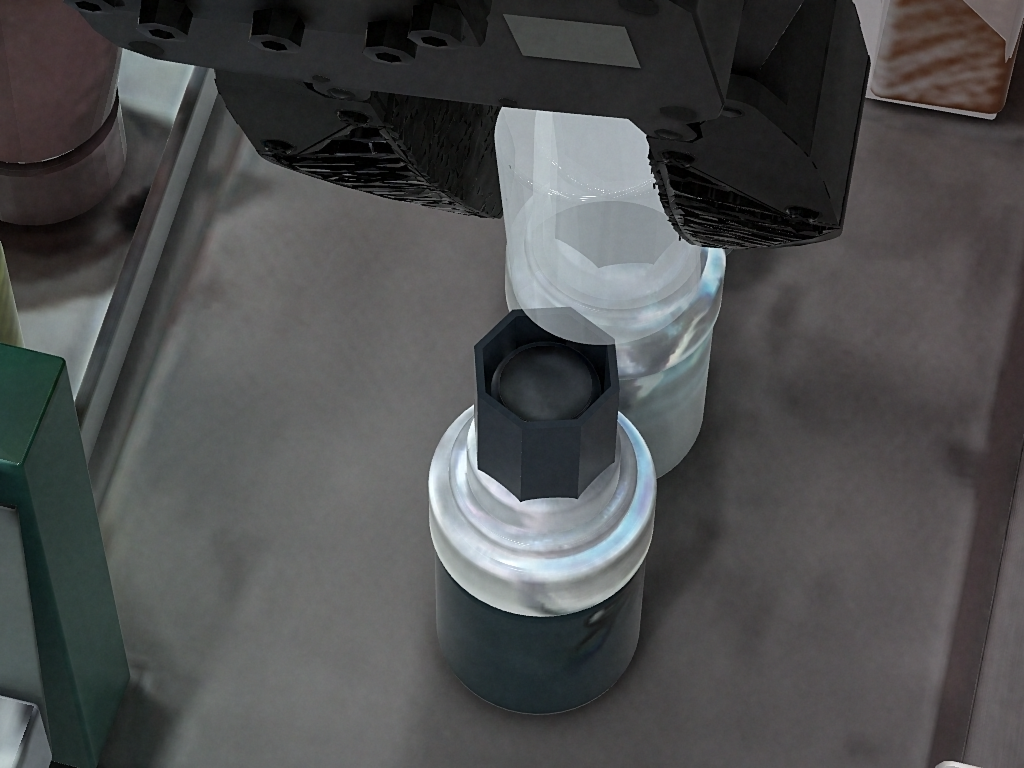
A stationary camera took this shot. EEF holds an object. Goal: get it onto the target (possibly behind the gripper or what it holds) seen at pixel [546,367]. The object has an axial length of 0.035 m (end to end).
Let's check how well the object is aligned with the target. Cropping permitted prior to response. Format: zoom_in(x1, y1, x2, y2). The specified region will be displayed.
zoom_in(300, 10, 850, 560)
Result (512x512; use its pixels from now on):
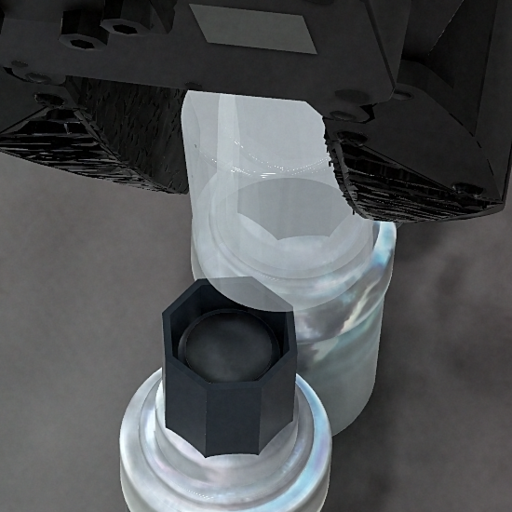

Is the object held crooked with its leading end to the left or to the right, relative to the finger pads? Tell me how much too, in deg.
0°

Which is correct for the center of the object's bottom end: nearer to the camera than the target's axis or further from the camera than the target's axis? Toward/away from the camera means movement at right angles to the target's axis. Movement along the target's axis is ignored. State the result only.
Further

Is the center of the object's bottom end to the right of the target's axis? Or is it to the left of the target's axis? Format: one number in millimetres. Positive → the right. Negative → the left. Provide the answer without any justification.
9.2

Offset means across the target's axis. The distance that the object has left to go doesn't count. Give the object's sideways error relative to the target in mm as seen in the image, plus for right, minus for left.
+9.2 mm

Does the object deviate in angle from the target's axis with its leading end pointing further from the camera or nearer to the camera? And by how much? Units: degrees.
6° nearer

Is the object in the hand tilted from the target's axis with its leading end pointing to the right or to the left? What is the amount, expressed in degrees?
5° right
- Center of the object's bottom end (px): (284, 243)
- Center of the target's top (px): (229, 332)
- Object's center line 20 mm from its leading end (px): (278, 168)
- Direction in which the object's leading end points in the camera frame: [0.08, 0.62, 0.78]
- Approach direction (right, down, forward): [-0.01, 0.53, 0.85]
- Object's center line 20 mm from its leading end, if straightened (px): (288, 178)
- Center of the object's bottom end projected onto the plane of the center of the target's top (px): (281, 302)
